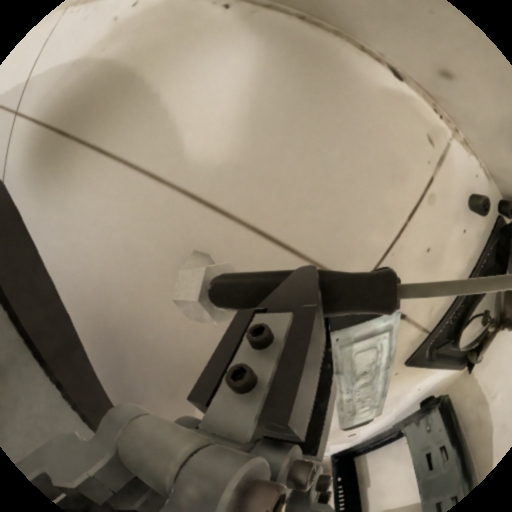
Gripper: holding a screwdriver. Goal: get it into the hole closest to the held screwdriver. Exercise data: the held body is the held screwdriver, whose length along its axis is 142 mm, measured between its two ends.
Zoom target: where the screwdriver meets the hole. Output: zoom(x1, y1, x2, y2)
zoom(150, 200, 400, 450)
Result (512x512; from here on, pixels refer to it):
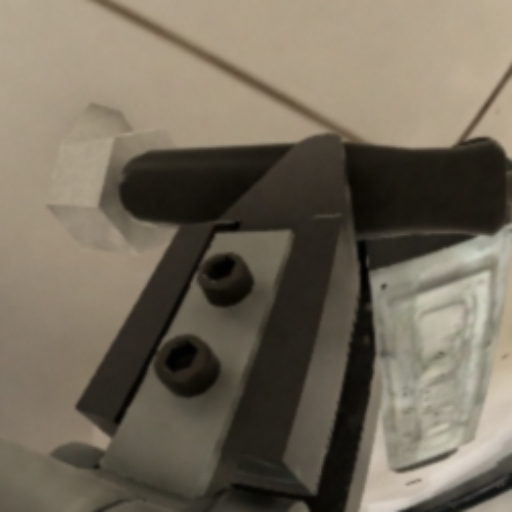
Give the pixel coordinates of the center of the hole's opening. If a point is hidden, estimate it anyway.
(151, 189)
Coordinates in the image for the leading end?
(139, 187)
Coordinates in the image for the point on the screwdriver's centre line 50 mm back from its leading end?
(338, 192)
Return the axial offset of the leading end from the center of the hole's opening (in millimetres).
5.8 mm
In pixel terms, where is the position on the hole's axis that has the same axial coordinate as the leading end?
(166, 189)
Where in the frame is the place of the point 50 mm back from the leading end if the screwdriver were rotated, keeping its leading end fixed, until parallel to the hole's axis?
(327, 178)
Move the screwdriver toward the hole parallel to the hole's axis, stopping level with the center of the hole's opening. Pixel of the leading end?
(124, 187)
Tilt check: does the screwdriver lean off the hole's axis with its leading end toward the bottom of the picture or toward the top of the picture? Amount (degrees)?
up, 3 degrees
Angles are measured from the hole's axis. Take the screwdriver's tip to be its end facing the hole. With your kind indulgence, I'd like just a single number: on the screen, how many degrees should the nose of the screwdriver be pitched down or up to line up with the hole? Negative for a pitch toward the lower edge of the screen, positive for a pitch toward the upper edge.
-3°
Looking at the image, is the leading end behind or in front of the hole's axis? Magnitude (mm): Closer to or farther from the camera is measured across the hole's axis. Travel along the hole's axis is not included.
in front, 9.0 mm
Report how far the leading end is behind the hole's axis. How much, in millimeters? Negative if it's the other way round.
-9.0
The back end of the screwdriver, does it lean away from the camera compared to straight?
Yes
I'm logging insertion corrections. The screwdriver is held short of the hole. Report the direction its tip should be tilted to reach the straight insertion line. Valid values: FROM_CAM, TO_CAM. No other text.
FROM_CAM
